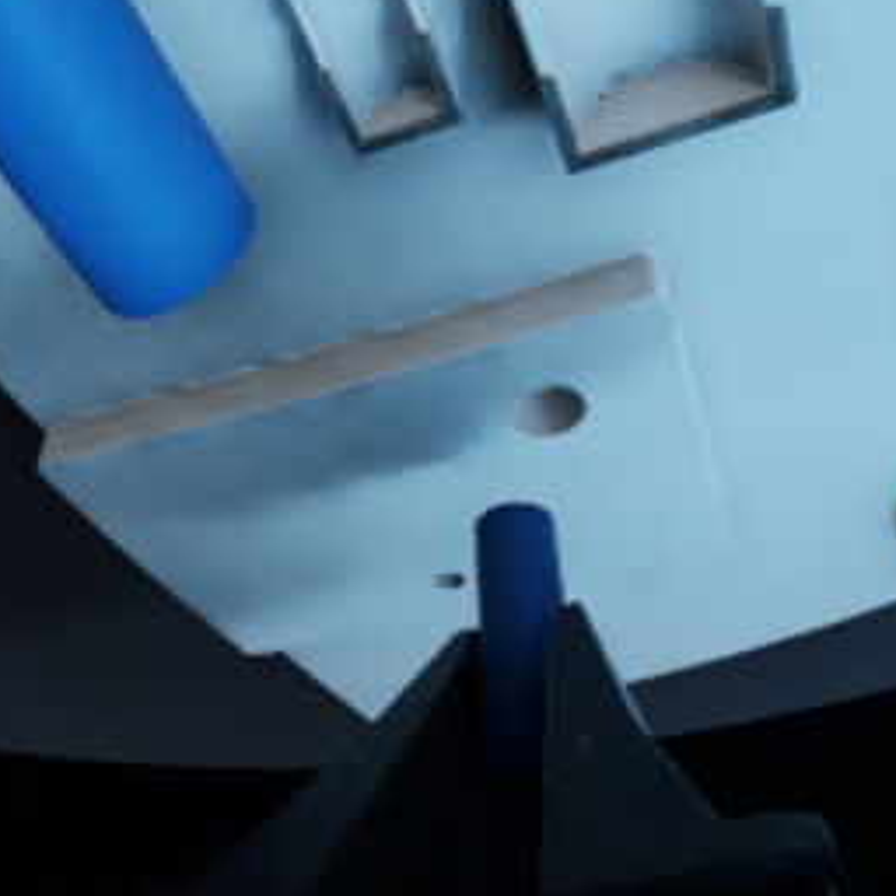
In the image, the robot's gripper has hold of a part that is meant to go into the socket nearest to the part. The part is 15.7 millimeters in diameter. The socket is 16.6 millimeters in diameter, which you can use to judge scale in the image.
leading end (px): [514, 525]
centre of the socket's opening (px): [547, 412]
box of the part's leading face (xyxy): [473, 500, 554, 548]
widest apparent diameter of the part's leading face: 81 px
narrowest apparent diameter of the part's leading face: 48 px
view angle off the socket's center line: 51 deg
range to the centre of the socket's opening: 19.4 cm
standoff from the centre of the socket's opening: 26.3 mm
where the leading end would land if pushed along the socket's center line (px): [501, 423]
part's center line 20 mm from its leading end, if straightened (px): [525, 614]
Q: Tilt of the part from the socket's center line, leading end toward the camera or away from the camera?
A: away
